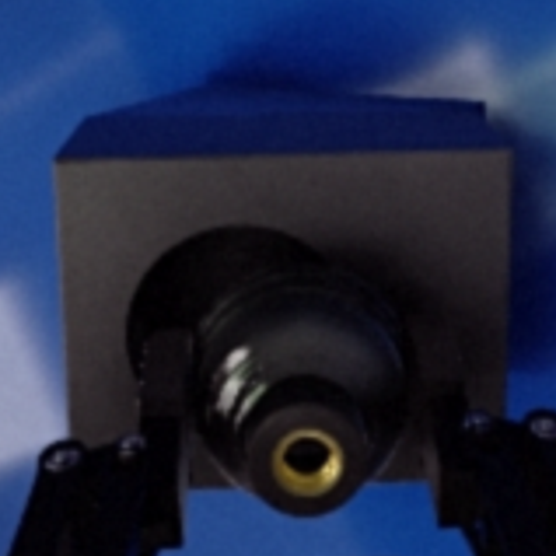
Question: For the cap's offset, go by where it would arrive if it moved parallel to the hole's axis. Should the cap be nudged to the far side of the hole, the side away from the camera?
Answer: No

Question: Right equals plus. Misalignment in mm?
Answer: 11 mm
